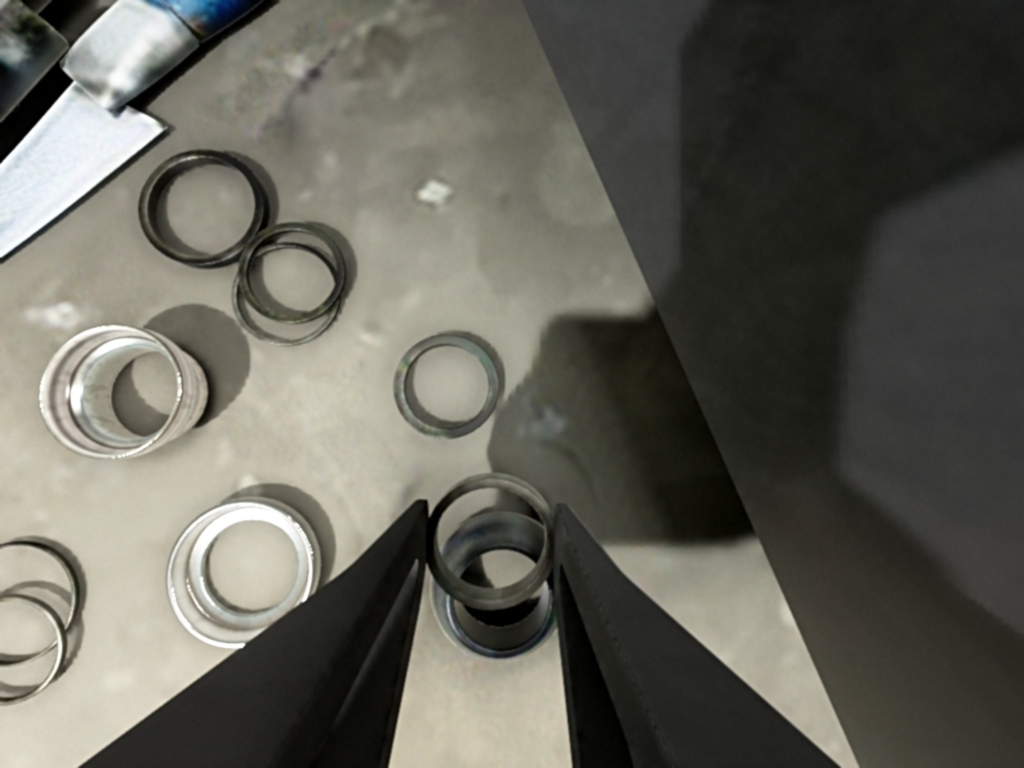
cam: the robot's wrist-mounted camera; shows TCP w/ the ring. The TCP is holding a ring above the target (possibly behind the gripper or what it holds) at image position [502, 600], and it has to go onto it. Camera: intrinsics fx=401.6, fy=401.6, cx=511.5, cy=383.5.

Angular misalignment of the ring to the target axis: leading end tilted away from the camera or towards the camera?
Towards
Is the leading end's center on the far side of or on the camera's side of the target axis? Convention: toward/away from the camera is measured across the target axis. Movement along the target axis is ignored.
Camera's side
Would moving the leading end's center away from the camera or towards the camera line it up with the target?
Away
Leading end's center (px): (491,535)
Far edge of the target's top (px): (505,661)
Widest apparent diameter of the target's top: 122 px
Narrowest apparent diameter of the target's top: 115 px
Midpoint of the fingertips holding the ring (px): (491,518)
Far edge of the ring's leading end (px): (494,597)
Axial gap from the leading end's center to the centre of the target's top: 17.2 mm
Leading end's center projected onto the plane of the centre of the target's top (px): (491,519)
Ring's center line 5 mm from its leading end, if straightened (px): (491,540)
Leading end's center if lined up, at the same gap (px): (503,628)
